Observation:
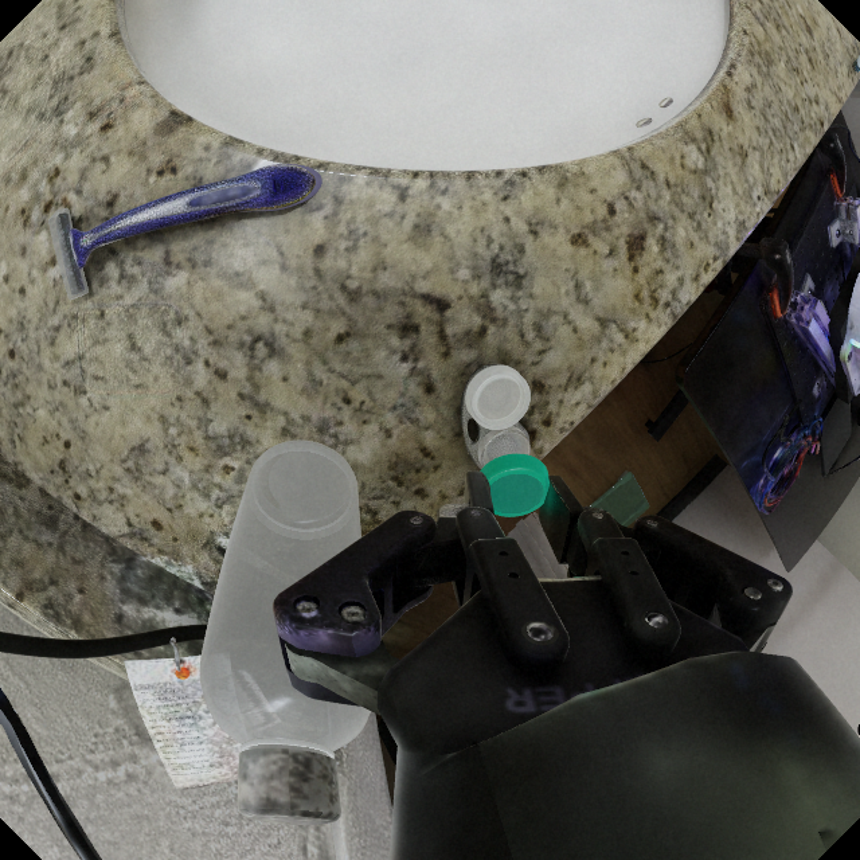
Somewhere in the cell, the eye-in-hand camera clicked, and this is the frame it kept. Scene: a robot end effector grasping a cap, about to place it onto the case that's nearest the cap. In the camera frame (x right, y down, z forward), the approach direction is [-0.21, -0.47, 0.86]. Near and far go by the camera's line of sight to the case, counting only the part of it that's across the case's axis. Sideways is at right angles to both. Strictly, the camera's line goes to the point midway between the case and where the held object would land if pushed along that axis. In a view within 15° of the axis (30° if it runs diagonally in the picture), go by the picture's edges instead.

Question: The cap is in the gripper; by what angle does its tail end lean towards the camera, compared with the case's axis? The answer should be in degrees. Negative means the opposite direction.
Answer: 0
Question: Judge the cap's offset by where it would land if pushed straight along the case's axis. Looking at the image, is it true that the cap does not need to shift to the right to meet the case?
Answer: No
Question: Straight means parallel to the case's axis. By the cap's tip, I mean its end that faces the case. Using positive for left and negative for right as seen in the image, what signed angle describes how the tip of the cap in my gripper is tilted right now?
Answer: -17°
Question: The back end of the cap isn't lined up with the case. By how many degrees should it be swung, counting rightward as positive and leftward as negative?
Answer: +17°
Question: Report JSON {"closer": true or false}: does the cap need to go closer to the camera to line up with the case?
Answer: {"closer": false}
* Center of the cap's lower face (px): [512, 480]
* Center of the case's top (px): [506, 454]
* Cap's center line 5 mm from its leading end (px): [513, 488]
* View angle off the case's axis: 39 degrees
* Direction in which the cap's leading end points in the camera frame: [0.04, -0.62, 0.79]
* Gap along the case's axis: 34 mm
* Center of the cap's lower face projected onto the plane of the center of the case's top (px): [486, 441]
